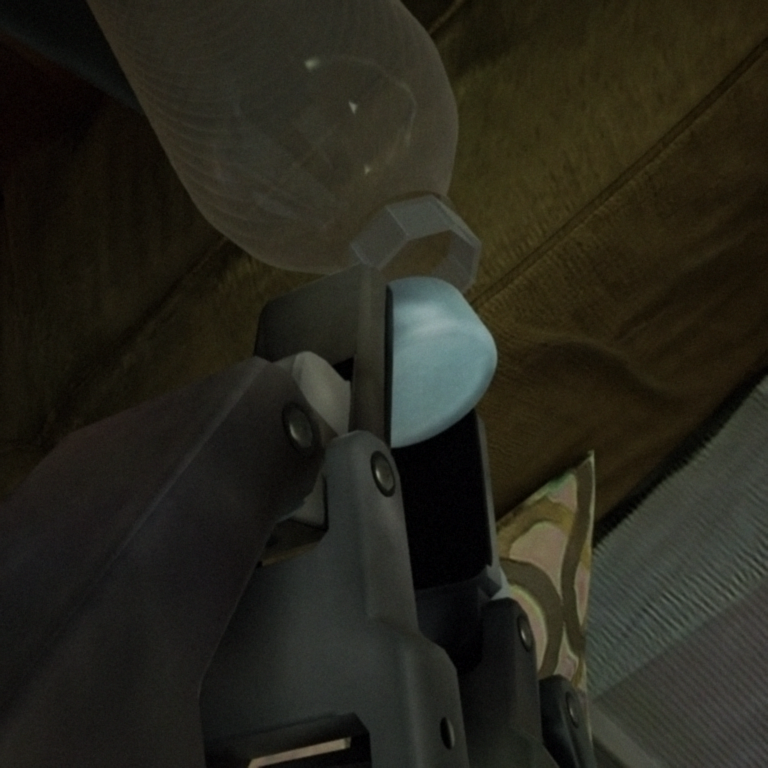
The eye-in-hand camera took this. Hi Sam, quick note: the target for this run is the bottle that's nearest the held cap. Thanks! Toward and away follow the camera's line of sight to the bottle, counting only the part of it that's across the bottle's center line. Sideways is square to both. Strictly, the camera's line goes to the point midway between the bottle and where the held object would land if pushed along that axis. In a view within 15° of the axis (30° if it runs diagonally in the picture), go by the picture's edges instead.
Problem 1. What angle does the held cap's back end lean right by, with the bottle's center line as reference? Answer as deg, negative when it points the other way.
-1
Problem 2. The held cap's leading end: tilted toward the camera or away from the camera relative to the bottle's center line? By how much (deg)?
away, 1°
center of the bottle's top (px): (425, 278)
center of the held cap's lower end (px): (391, 342)
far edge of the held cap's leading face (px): (421, 381)
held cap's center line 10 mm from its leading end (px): (415, 380)
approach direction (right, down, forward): [-0.42, -0.69, 0.60]
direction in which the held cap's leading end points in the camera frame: [-0.41, -0.69, 0.60]
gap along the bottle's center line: 9.1 mm
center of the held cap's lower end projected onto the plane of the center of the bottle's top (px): (370, 310)
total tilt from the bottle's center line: 1°
